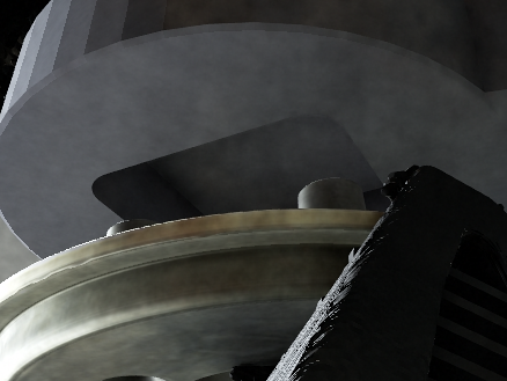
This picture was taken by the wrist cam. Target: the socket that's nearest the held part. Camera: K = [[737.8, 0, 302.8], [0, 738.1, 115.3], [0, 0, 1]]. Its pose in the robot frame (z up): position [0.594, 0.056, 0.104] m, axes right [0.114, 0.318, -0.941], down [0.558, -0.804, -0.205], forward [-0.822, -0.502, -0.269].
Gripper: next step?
Swing the held part's rear end 4.4° left and 2.5° towards the camera, pivoting on its leading end. Twist it 10.5° counterclockwise, as seen from its rear end. Shift the held part 6.2 mm towards the camera. Then guide it straight in.

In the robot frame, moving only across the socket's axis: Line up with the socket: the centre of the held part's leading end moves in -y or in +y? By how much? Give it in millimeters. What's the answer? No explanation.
5.6 mm +y

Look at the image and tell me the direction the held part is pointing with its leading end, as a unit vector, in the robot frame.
[-0.94, 0.32, 0.09]

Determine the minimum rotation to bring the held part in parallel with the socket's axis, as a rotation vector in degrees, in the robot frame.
[-1, -5, 1]
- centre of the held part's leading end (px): [261, 254]
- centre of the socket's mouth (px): [262, 215]
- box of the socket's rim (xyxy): [76, 105, 424, 293]
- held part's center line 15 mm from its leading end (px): [266, 322]
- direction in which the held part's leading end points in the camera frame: [-0.09, -0.80, 0.59]
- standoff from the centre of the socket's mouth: 5.8 mm
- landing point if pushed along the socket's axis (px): [262, 230]
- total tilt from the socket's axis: 5.1°
